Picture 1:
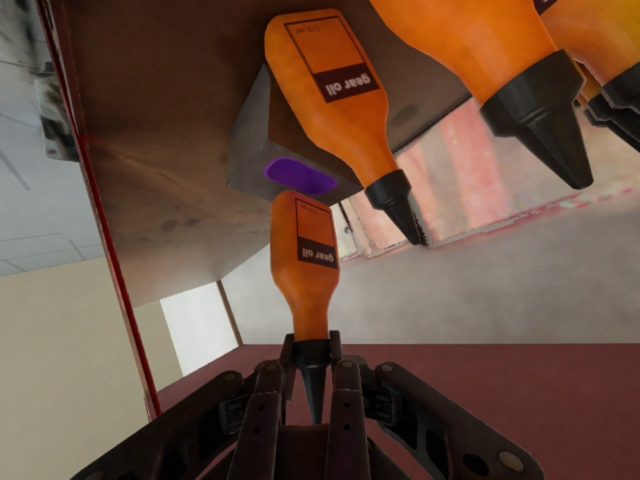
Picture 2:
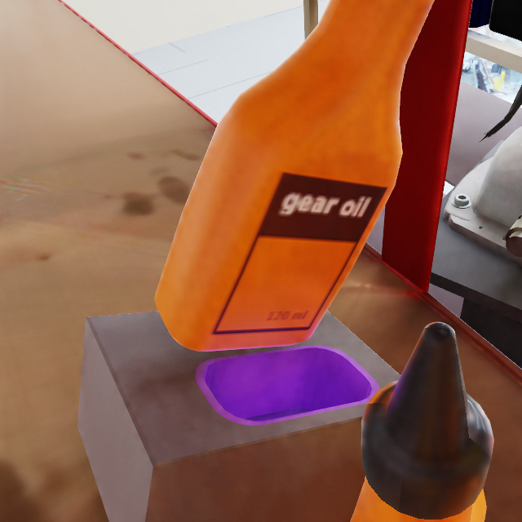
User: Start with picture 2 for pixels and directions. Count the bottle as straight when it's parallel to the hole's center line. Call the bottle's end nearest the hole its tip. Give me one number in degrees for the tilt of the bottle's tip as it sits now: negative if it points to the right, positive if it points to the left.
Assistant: +12°
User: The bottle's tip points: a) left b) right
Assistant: a
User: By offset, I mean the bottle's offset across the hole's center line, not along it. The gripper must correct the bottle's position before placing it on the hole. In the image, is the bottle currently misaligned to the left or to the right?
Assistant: To the left
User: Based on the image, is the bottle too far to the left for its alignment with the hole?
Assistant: Yes
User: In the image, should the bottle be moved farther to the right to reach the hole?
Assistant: Yes
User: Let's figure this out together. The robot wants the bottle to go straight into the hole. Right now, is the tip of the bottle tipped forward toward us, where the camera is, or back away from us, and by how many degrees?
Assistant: Back away from us, 7 degrees.
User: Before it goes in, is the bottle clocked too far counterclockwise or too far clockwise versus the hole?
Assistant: counterclockwise
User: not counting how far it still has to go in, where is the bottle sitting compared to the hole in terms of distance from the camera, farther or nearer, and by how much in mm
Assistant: farther, 7.4 mm
